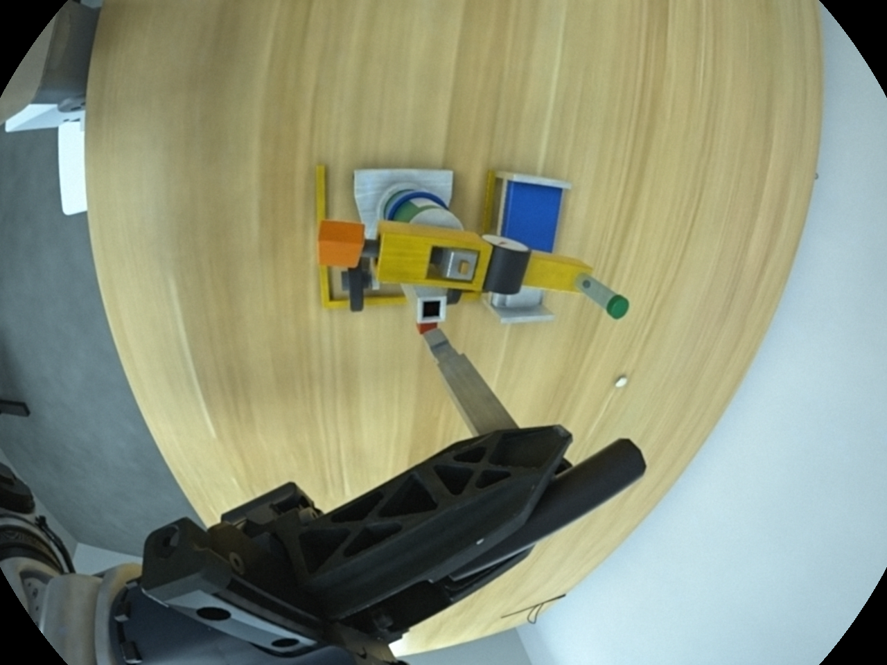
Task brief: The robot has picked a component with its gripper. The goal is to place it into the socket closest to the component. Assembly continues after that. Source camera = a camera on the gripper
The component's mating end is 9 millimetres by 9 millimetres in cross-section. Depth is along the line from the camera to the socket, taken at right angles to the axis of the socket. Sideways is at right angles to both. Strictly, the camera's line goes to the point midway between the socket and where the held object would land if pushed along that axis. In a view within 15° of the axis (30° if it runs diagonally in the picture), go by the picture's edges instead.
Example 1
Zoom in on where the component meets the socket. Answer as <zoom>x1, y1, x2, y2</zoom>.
<zoom>380, 260, 500, 380</zoom>
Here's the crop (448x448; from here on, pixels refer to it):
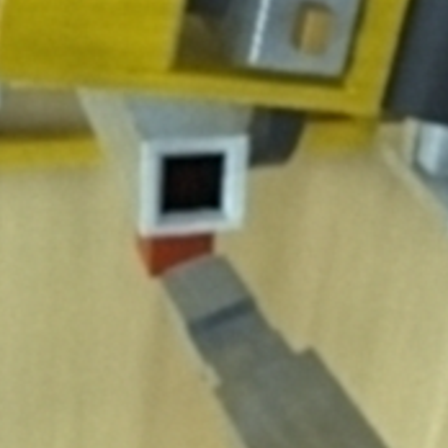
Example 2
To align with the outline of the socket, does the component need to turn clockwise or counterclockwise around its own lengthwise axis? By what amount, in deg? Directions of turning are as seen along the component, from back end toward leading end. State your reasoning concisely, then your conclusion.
Across its leading end, its midline runs from (166, 292) to (217, 271)
Matched to the socket, that would run from (165, 285) to (218, 278)
So it's rolled about 17° counterclockwise
Answer: Clockwise, 17°
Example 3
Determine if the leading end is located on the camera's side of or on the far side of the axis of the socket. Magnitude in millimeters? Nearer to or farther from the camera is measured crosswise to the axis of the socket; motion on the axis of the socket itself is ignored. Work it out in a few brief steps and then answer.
Leading end at (191, 281), socket at (194, 186)
Gap along the axis ≈ 18.0 mm
Pushed straight in, it lands at (160, 218)
Its miss has a component of 12.7 px away from the camera
Scale that way ≈ 6.15 px/mm
Offset = 12.7 / 6.15 = 2.1 mm
Answer: Far side, 2.1 mm
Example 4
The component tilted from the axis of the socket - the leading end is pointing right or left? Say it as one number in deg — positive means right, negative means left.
-4
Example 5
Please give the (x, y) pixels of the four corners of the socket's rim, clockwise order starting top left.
(160, 155), (231, 150), (227, 215), (158, 221)
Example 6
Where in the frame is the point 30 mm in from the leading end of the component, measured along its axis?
(272, 406)
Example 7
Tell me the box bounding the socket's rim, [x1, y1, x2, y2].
[158, 150, 231, 221]
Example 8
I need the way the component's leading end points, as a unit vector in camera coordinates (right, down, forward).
[-0.32, -0.45, 0.83]
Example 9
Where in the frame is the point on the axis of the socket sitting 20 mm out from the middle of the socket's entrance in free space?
(233, 254)
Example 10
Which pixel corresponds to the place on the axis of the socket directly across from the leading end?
(229, 247)
